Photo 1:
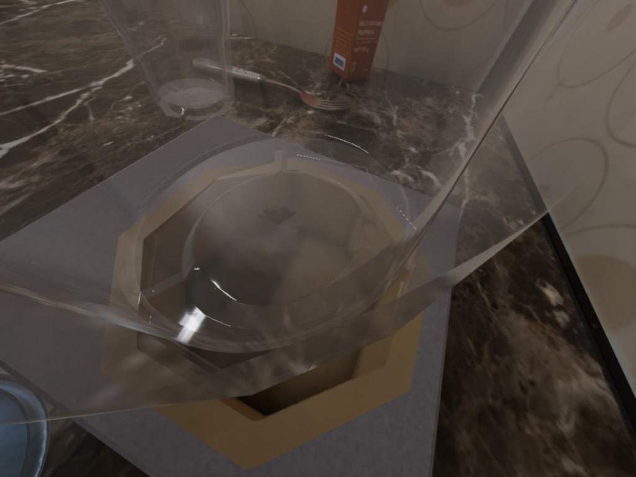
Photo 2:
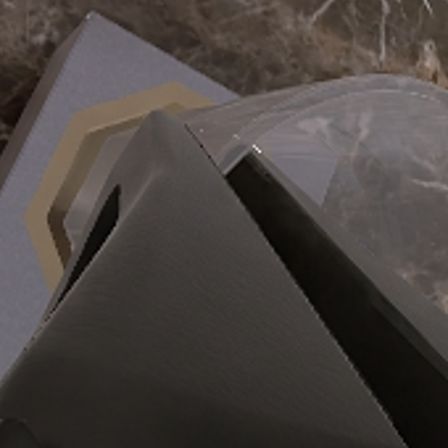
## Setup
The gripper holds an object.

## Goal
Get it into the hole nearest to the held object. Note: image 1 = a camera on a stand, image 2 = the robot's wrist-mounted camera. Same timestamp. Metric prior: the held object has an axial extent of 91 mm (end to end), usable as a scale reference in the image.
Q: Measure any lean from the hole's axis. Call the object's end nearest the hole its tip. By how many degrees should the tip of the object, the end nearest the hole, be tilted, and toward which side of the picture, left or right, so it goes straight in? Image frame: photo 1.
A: 10° to the left
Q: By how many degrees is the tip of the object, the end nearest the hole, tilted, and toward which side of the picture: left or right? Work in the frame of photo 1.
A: 10° to the right
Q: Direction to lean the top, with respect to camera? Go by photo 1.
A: Toward the camera.
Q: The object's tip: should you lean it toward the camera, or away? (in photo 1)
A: away
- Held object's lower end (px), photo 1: (280, 232)
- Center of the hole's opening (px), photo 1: (282, 253)
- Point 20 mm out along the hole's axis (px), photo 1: (281, 202)
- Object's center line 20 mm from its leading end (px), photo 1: (258, 162)
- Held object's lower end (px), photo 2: (180, 226)
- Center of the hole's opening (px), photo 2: (169, 224)
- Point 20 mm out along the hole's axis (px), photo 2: (197, 225)
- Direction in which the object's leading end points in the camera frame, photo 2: [-0.31, 0.00, 0.95]
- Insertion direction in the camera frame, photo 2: [-0.35, 0.19, 0.92]
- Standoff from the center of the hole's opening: 8.8 mm
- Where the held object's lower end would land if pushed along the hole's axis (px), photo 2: (168, 226)
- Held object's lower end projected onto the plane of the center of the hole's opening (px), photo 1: (280, 251)
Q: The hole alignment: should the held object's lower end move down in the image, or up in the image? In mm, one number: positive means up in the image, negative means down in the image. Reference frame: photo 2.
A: 0.5
